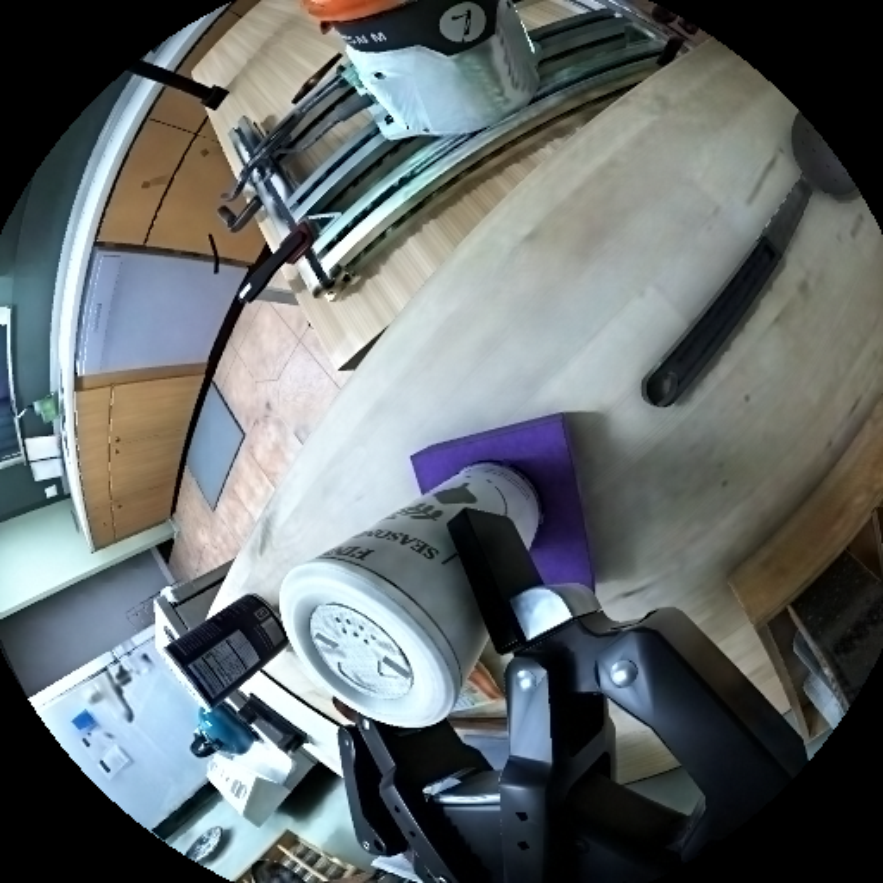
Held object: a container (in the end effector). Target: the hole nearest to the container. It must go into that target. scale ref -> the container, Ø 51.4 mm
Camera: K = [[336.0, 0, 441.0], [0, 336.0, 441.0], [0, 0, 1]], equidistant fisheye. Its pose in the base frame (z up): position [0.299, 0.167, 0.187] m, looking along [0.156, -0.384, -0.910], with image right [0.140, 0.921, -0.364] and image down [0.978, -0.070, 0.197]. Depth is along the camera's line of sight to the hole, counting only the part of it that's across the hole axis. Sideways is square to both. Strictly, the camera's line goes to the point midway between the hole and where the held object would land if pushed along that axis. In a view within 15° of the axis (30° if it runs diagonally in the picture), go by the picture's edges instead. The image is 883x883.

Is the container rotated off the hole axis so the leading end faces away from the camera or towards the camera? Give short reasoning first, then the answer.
If it were straight, the container would be seen about 27° from end-on
It's seen about 25° from end-on
Its rear end leans 27 - 25 = 2° towards the camera, so its leading end points away from the camera
Final answer: away

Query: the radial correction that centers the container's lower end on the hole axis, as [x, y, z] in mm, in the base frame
[0.8, 0.0, 0.0]

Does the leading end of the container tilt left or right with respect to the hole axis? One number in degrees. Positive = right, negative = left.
4

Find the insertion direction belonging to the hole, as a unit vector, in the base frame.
[0.00, 0.00, -1.00]

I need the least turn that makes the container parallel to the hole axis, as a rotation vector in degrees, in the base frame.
[-2, 4, 0]

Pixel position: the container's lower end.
(490, 512)

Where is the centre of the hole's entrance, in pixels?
(493, 508)

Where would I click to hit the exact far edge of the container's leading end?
(467, 549)

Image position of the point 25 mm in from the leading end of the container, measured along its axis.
(474, 531)

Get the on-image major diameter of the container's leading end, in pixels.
102

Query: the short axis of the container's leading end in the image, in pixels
93

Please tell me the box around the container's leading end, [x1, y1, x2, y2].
[442, 461, 541, 558]

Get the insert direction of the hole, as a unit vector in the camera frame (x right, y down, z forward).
[0.36, -0.20, 0.91]

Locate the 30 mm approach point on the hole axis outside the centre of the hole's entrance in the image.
(477, 534)

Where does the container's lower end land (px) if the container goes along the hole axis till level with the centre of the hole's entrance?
(493, 507)

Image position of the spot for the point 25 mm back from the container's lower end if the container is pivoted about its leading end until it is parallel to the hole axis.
(476, 534)

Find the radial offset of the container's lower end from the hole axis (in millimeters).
0.8
